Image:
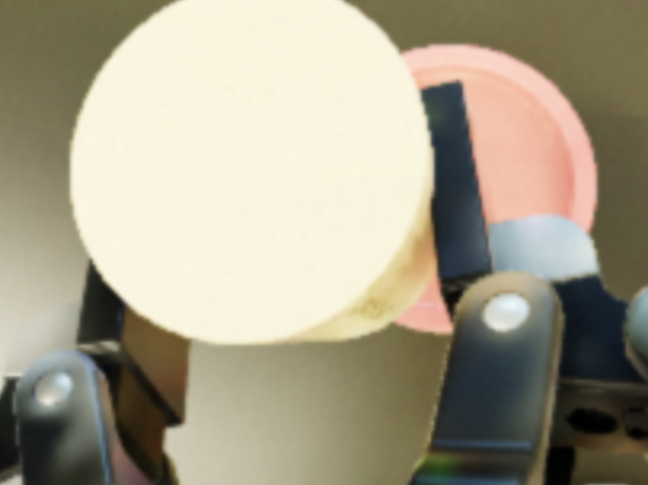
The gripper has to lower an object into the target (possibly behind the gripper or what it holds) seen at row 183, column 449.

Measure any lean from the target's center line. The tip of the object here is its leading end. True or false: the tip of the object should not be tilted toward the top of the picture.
False

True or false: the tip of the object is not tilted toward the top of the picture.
True

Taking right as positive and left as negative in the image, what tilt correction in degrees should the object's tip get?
-5°

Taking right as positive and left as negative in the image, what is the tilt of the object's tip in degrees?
5°

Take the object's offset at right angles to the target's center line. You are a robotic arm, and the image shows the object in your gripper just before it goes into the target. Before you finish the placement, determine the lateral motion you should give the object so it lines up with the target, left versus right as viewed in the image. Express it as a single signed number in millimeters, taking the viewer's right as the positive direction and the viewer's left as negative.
+18.9 mm

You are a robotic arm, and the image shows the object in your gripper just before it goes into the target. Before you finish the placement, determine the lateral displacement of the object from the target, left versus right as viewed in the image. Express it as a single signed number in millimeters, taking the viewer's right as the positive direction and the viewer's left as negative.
-18.9 mm

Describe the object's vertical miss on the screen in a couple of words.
Too far down

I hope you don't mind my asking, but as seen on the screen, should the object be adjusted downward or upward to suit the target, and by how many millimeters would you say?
Upward, 10.4 mm

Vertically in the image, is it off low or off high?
Low
